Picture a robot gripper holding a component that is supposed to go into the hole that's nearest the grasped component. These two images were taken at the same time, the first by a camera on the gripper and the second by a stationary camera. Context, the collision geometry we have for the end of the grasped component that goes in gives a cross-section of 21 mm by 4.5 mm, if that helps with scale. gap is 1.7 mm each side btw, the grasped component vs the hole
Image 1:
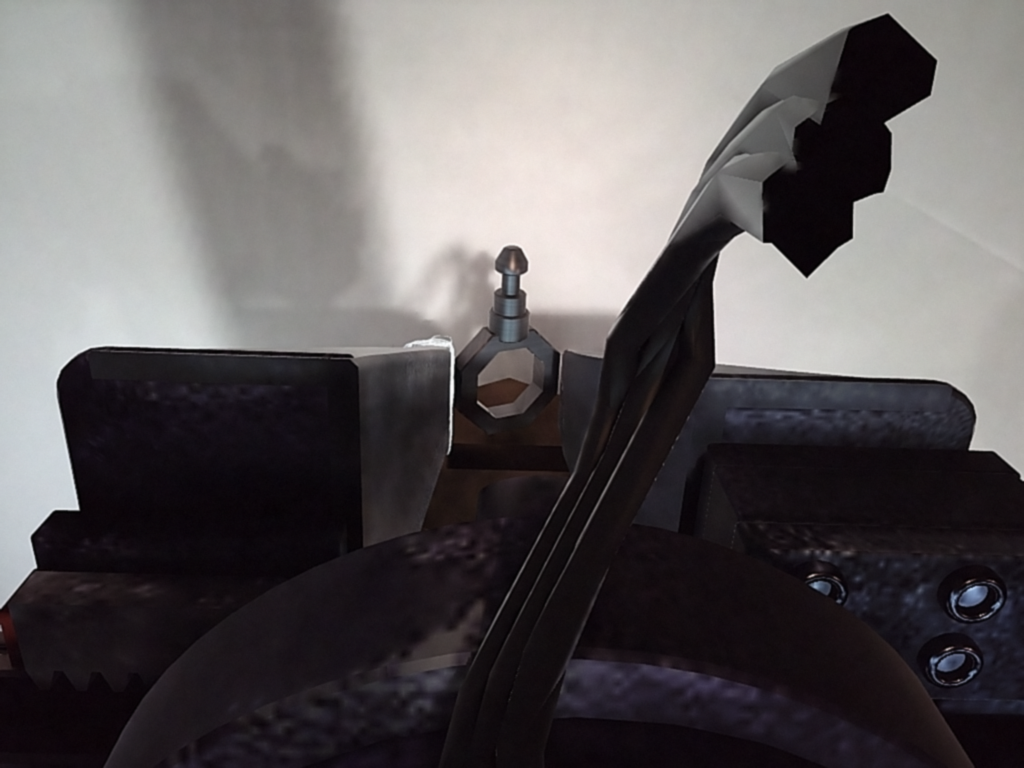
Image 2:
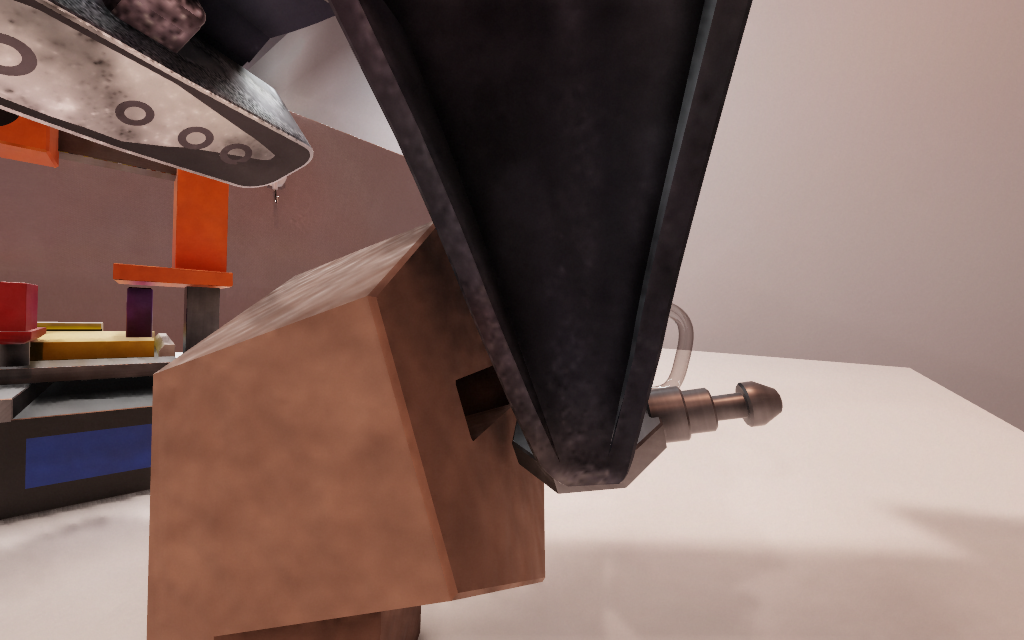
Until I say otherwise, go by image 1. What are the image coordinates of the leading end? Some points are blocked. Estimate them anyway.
(504, 426)
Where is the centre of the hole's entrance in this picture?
(510, 457)
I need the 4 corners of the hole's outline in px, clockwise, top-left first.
(447, 443), (572, 446), (575, 472), (445, 468)
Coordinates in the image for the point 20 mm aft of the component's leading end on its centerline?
(508, 332)
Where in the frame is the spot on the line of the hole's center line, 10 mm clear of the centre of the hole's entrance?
(512, 414)
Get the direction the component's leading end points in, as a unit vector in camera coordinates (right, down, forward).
[-0.05, 0.89, 0.45]
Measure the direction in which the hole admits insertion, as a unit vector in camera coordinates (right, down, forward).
[-0.04, 0.84, 0.54]
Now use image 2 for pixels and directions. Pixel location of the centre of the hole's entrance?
(491, 393)
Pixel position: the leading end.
(519, 433)
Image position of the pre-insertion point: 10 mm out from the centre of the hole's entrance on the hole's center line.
(552, 376)
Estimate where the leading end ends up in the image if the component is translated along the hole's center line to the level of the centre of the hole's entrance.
(506, 436)
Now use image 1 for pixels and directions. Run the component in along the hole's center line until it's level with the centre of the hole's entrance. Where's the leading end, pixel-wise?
(503, 434)
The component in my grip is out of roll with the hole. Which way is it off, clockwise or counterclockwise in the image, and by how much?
Counterclockwise, by 25°.
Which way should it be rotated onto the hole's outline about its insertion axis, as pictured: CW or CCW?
CW
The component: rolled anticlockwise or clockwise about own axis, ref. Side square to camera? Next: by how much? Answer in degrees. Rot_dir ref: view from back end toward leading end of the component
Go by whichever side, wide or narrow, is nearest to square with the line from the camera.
27 degrees anticlockwise
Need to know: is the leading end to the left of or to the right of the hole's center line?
Left
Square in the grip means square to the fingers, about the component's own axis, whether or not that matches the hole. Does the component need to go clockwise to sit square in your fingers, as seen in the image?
Yes
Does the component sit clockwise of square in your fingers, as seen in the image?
No
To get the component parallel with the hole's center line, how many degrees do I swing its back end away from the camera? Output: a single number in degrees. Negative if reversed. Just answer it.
-6
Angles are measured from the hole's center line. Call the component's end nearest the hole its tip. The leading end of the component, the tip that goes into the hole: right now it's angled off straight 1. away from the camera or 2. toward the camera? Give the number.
2
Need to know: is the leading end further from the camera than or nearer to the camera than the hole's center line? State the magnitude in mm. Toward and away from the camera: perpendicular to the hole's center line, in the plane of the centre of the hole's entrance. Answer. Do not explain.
7.2 mm further
